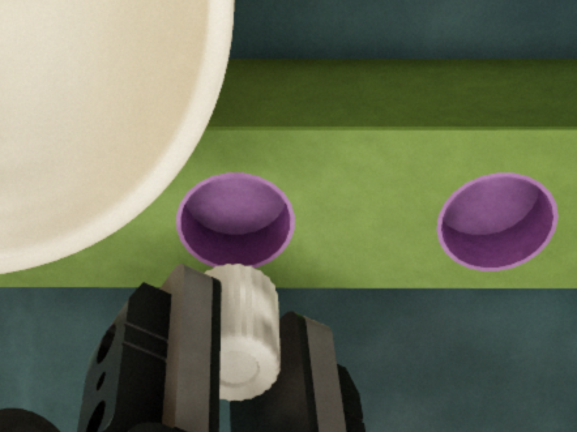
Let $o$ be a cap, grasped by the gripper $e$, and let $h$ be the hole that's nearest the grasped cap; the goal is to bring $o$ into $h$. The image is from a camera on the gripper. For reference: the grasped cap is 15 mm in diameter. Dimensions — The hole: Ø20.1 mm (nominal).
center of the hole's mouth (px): (235,223)
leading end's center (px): (233,298)
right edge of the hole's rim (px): (290,223)
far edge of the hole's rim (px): (235,267)
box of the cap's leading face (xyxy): [188, 262, 277, 332]
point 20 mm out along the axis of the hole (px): (235,290)
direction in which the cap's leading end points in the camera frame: [0.00, -0.55, 0.84]
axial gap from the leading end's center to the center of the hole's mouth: 19.4 mm
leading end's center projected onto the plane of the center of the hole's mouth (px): (233,232)
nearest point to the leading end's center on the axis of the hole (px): (235,288)
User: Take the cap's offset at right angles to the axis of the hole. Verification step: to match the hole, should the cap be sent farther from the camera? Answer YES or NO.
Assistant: NO
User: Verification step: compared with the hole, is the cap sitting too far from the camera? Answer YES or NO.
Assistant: YES
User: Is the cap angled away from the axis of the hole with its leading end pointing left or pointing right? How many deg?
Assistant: left, 1°
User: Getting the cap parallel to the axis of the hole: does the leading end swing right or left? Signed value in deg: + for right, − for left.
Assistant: 1
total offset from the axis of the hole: 2.2 mm
